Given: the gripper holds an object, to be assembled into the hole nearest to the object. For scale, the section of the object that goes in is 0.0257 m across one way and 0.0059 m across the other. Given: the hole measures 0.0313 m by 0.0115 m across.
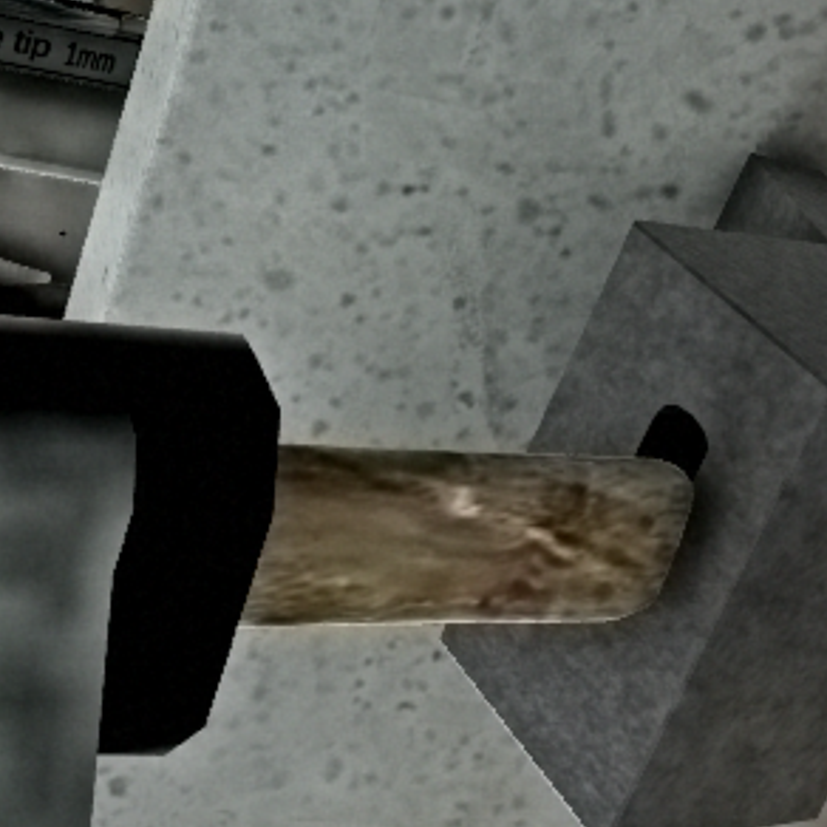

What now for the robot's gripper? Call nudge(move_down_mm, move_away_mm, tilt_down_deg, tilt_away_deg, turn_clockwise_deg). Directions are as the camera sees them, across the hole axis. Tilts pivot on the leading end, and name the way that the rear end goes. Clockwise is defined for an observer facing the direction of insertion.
nudge(-5.9, 6.4, 1, 0, 7)
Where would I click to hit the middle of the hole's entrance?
(648, 498)
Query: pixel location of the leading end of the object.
(672, 539)
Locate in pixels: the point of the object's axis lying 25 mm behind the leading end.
(556, 538)
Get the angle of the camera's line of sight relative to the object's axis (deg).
41
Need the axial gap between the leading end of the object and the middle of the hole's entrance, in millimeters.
2.2
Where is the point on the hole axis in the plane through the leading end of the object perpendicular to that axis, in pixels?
(638, 498)
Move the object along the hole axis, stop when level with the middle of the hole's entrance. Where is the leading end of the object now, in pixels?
(682, 538)
